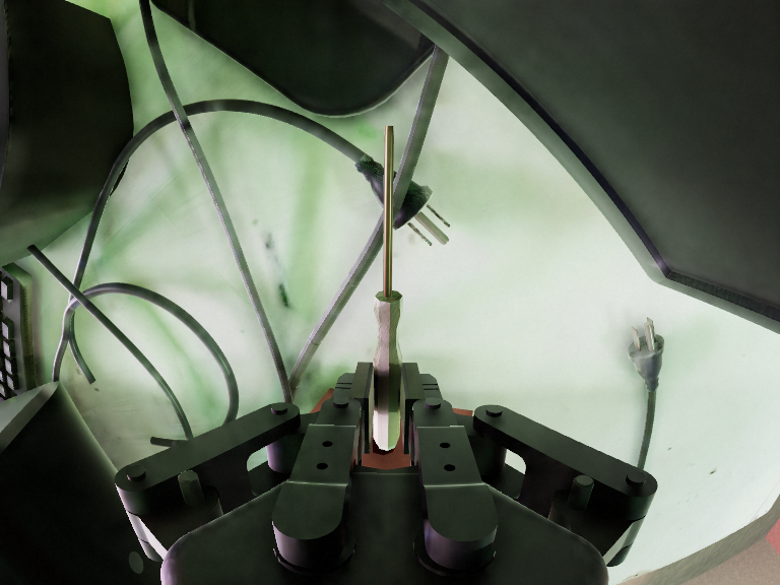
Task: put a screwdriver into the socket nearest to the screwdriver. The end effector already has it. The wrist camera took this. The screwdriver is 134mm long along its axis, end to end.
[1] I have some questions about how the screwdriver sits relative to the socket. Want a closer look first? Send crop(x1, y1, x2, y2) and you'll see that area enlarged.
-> crop(320, 340, 480, 500)
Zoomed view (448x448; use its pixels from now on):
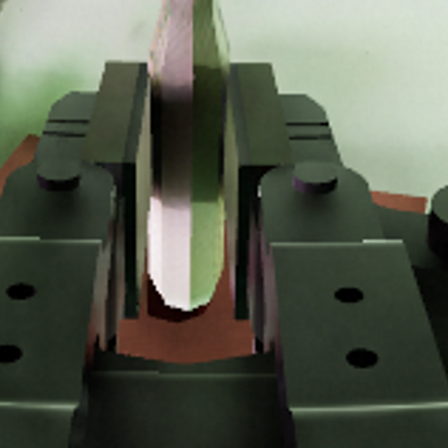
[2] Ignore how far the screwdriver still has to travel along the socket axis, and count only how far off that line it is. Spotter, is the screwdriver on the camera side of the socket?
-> Yes
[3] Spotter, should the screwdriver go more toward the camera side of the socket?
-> No
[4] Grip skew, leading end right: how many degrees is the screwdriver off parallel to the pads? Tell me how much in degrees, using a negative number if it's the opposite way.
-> 0.2
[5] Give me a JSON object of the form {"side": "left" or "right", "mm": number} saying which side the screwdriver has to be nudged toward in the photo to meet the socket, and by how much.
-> {"side": "left", "mm": 2}
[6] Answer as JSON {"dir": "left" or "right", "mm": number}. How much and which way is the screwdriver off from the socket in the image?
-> {"dir": "right", "mm": 2}
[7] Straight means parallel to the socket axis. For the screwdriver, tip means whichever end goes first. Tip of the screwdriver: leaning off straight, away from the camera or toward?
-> Away
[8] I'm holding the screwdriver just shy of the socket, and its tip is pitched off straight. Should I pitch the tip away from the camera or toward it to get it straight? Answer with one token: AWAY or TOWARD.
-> TOWARD
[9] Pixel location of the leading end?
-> (185, 286)
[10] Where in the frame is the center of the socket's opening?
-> (174, 296)
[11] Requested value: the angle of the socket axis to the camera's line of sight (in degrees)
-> 49.2 degrees
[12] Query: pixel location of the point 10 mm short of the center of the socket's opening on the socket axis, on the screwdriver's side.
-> (174, 252)
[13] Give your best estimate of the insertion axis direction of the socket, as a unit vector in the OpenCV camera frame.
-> [-0.01, 0.95, 0.31]
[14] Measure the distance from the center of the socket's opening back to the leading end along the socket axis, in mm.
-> 8 mm
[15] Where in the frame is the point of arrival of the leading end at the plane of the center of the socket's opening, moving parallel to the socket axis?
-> (185, 322)
